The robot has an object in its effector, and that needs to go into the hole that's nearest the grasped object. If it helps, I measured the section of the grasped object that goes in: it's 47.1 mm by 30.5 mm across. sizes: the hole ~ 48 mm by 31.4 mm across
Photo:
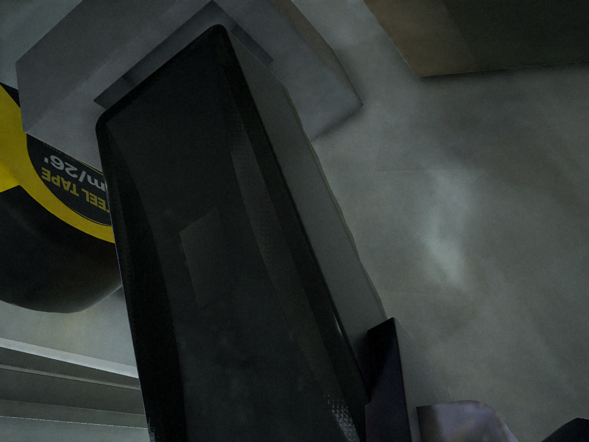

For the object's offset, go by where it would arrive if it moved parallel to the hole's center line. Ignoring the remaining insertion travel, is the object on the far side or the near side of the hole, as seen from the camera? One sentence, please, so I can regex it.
It is on the near side.

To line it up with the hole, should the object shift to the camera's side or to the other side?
the other side

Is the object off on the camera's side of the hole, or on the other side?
the camera's side
